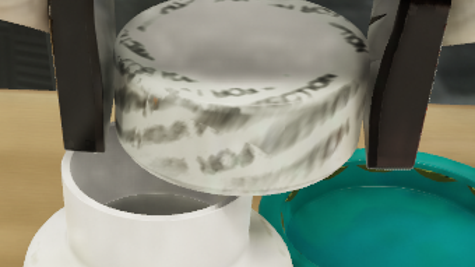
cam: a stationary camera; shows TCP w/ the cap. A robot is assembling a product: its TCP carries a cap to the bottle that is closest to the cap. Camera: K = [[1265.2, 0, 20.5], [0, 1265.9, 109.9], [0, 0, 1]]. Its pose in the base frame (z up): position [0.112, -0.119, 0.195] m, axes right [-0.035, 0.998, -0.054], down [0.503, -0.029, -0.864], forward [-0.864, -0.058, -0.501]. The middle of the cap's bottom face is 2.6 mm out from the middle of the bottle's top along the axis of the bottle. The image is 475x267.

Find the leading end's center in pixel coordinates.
(234, 134)

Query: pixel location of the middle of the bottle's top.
(157, 164)

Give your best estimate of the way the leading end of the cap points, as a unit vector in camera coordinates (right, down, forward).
[0.04, 0.86, 0.50]

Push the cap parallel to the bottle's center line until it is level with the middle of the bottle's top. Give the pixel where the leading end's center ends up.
(234, 147)

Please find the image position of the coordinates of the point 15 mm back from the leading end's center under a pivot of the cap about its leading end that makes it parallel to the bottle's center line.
(237, 52)

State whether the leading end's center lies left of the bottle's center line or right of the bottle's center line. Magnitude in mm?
right, 12.3 mm

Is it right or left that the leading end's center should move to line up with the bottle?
left

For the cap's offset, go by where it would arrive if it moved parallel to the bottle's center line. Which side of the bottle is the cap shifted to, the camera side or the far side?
The far side, 5.5 mm.

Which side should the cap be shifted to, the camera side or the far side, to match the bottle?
The camera side, 5.5 mm.

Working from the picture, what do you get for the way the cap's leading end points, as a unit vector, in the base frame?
[0.00, -0.01, -1.00]

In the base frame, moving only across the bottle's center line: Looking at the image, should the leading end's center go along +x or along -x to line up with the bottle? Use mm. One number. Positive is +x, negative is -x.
4.3

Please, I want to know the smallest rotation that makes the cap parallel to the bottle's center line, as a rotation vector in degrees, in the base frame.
[1, 0, 0]
